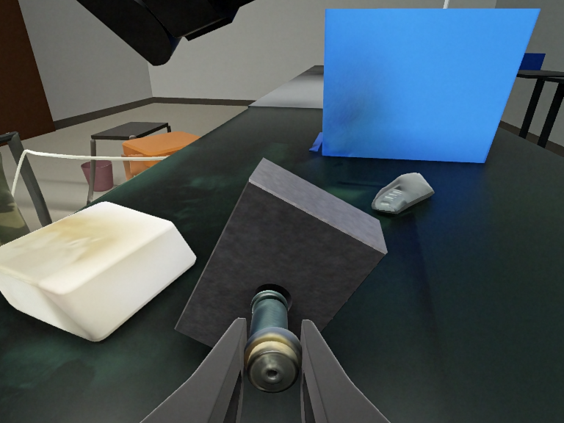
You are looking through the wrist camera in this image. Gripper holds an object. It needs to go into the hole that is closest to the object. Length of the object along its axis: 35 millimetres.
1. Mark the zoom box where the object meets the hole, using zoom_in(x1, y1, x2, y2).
zoom_in(170, 203, 390, 423)
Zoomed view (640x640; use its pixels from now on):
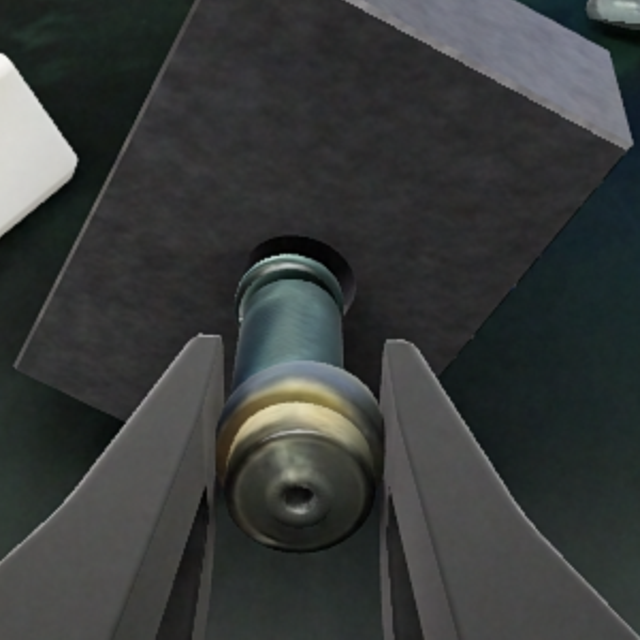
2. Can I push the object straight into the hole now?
Not yet. Tilt the object's tail end 7° left and 12° to the far side, pivoting on its leading end. Move the object 0.07 cm right and 0.24 cm to the far side. Then guide it straight in.
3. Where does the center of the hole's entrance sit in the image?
(299, 282)
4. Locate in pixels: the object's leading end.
(289, 301)
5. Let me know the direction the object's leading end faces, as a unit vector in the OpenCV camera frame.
[-0.01, -0.28, 0.96]
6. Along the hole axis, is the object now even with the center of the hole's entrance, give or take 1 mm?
no
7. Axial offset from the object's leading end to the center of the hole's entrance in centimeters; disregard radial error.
0.66 cm
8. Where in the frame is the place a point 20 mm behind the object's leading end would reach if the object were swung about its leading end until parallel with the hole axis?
(257, 422)
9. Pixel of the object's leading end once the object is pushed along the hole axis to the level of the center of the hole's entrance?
(297, 268)
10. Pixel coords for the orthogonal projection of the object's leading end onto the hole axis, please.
(290, 316)
